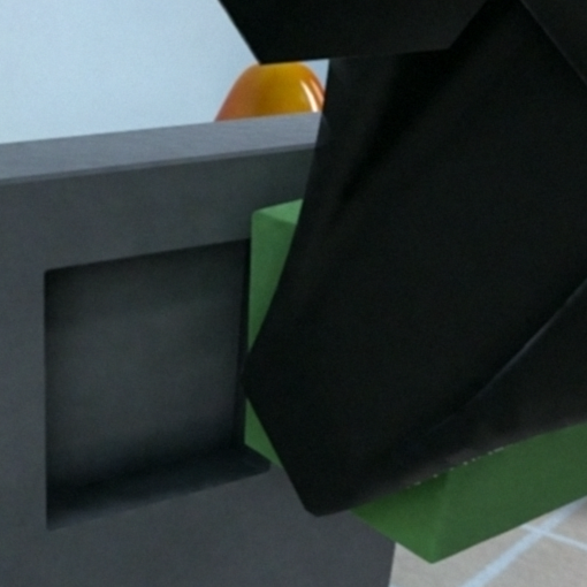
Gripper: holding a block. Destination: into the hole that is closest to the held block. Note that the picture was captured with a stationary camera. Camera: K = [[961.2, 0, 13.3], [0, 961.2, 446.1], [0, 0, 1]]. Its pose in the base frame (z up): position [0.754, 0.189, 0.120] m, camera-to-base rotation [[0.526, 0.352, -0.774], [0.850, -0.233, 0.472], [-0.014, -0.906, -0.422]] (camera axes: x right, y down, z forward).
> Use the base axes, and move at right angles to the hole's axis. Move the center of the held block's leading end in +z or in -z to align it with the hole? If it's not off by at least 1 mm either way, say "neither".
-z

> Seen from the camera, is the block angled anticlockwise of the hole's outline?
Yes

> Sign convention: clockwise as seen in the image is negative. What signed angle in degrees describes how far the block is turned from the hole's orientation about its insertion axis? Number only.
5

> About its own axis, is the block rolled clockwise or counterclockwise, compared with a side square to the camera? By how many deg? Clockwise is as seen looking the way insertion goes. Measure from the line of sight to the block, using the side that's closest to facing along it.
Counterclockwise, 30 degrees

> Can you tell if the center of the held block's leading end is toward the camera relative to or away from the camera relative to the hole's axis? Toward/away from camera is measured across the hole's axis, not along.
Away

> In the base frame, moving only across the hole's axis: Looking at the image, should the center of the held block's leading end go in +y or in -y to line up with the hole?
-y

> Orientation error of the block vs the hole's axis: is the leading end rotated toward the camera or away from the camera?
Toward

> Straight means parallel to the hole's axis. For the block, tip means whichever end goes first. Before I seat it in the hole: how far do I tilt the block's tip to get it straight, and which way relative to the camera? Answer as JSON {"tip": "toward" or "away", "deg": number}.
{"tip": "away", "deg": 2}

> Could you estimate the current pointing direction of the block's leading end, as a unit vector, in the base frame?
[-0.99, 0.11, 0.04]

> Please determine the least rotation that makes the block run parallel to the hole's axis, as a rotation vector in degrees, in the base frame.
[0, -2, -1]

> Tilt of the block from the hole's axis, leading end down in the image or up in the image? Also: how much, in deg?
Up, 1 degree
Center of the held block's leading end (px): (346, 303)
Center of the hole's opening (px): (168, 383)
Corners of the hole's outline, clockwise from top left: (40, 270), (292, 230), (270, 472), (46, 532)
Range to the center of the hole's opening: 13.9 cm
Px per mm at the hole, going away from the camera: 5.5
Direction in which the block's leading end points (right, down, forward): [-0.43, -0.41, 0.80]
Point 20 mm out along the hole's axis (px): (255, 434)
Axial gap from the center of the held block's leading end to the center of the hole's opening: 9.3 mm
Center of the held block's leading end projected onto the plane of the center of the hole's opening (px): (302, 287)
